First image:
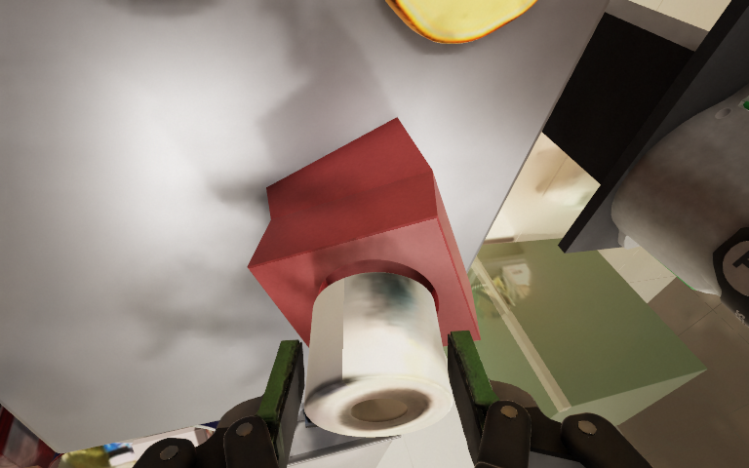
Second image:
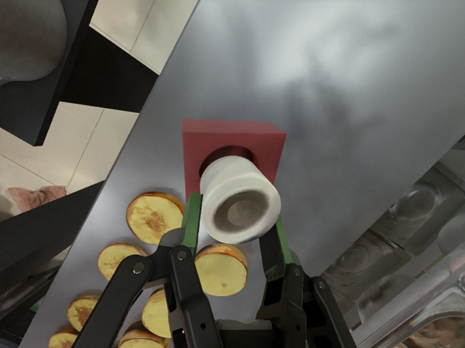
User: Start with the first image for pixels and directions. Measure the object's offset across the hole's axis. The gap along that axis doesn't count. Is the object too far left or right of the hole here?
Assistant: left
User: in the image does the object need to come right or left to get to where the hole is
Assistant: right
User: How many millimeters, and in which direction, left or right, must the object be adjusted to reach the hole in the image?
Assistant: 1.7 mm, right
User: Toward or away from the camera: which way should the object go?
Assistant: Away from the camera
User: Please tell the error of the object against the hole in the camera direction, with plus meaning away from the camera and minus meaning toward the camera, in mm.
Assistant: -5.8 mm
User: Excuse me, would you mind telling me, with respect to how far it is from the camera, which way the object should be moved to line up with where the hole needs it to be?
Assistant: Farther from the camera
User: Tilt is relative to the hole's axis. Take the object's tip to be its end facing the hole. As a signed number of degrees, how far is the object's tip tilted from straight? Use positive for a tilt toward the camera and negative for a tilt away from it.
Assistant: +6°
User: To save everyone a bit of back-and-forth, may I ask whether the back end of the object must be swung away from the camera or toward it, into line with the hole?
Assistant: Toward
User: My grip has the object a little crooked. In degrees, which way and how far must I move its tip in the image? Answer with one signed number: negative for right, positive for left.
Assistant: -7°
